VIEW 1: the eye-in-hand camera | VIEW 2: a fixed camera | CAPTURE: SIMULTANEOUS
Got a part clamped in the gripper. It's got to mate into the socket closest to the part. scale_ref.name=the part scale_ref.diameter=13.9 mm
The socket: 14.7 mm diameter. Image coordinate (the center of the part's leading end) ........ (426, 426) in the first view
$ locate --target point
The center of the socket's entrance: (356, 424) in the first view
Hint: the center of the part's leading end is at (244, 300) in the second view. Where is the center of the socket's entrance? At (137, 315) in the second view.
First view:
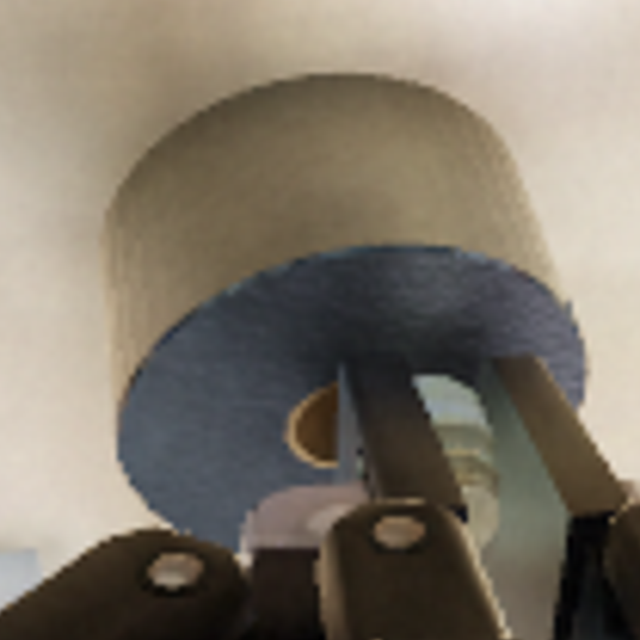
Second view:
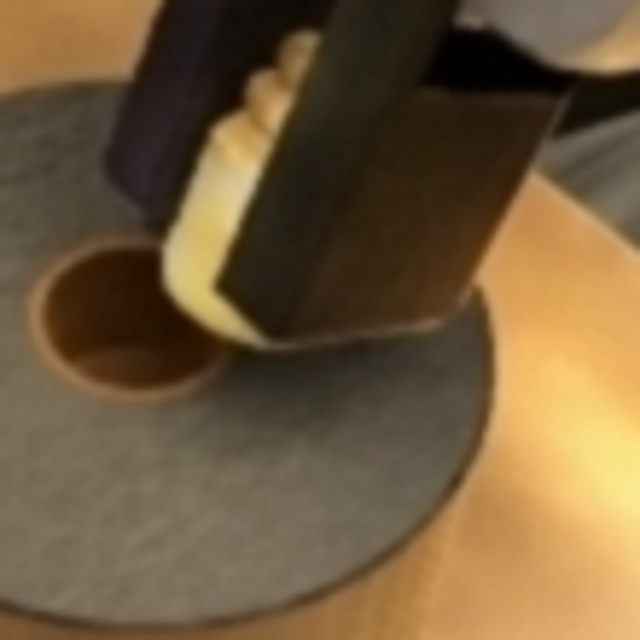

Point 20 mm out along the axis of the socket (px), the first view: (387, 564)
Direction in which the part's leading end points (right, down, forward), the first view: [0.04, -0.38, 0.92]
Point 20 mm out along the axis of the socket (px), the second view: (150, 124)
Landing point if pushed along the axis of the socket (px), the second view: (238, 343)
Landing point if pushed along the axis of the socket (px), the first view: (417, 393)
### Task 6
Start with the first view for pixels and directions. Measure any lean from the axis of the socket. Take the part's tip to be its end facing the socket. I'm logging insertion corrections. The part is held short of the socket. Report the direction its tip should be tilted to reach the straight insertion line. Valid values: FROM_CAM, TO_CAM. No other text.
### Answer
TO_CAM
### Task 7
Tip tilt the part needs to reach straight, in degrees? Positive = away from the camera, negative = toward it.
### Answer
-23°
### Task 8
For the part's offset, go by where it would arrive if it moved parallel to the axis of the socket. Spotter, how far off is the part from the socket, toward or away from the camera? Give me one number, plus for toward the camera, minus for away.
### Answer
+2.7 mm
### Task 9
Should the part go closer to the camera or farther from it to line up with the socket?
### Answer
Farther
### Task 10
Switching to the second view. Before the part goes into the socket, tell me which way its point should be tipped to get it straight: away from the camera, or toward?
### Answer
Away
